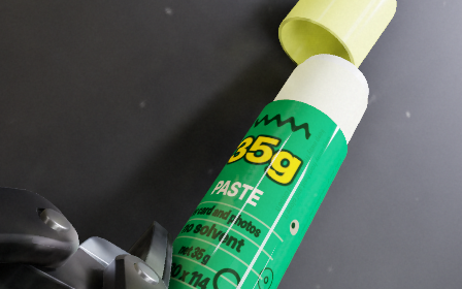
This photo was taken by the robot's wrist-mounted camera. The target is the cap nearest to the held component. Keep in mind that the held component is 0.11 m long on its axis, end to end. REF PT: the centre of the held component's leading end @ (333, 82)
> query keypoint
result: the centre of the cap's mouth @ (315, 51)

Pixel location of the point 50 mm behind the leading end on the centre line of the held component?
(266, 195)
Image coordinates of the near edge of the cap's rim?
(328, 31)
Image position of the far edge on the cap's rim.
(303, 69)
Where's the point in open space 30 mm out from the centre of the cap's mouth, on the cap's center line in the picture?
(266, 116)
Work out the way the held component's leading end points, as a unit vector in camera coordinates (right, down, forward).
[0.48, -0.73, 0.48]
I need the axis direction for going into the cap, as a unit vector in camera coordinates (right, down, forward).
[0.57, -0.77, 0.28]
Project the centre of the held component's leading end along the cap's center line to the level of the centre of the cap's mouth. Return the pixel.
(342, 70)
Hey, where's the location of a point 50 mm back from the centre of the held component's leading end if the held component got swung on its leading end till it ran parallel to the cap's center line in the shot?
(250, 200)
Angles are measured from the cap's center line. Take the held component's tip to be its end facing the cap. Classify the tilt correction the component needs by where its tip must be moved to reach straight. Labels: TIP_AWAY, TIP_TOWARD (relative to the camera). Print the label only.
TIP_TOWARD
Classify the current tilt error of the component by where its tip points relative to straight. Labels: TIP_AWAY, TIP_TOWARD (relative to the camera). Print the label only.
TIP_AWAY
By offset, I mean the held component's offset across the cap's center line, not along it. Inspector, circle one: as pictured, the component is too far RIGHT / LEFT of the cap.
Right
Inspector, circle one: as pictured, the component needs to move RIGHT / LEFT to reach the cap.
Left
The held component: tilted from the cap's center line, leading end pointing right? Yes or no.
No
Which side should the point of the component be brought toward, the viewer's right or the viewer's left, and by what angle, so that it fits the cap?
The viewer's right, 3°
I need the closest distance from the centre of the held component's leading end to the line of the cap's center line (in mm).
11 mm
